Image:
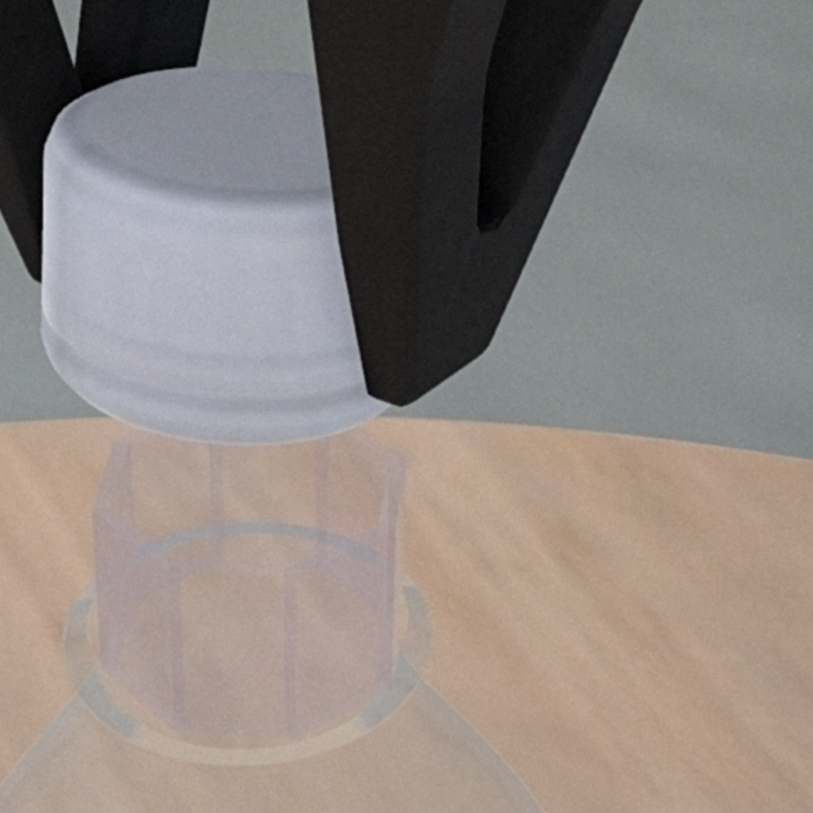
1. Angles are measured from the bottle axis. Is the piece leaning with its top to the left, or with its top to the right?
Top to the right
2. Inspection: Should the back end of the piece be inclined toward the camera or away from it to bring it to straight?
The back end should be inclined 5.5° toward the camera.
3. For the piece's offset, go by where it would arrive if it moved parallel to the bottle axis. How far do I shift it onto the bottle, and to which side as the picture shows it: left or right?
1.4 mm to the right
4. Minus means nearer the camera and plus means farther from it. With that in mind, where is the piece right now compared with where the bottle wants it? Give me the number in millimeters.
+6.8 mm
